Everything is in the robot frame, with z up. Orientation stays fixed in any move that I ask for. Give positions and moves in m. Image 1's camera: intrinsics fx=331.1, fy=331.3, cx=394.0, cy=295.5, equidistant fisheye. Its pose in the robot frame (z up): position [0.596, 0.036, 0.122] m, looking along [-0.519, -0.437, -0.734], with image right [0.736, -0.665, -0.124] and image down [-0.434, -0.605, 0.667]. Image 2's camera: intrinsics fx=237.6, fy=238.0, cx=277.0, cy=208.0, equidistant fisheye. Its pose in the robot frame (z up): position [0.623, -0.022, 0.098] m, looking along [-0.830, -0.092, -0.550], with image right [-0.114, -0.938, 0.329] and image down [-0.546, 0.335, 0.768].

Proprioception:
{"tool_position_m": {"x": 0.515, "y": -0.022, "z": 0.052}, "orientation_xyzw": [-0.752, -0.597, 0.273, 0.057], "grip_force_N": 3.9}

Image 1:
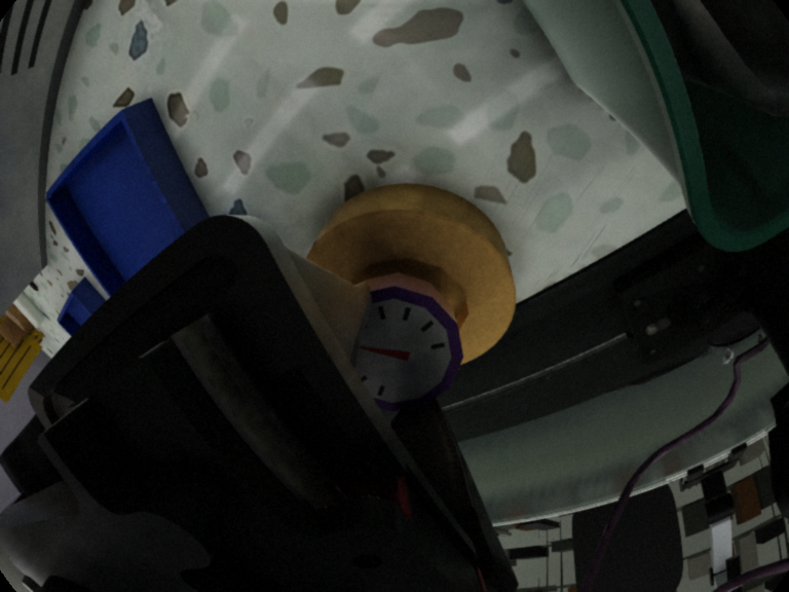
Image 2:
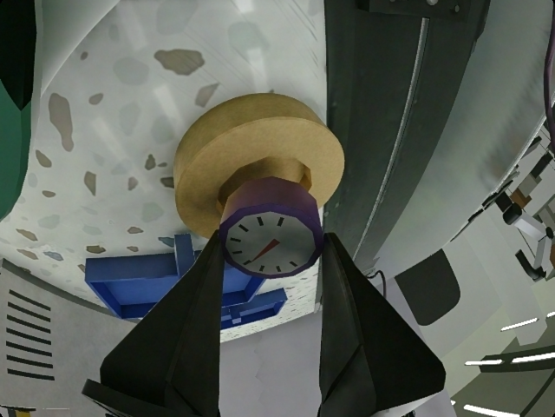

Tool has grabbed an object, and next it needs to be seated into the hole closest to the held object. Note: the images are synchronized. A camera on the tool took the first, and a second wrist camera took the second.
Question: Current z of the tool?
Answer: 0.052 m
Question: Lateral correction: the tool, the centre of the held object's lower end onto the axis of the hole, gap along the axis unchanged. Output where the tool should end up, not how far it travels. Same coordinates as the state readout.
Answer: {"x": 0.517, "y": -0.023, "z": 0.052}
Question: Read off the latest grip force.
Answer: 3.9 N
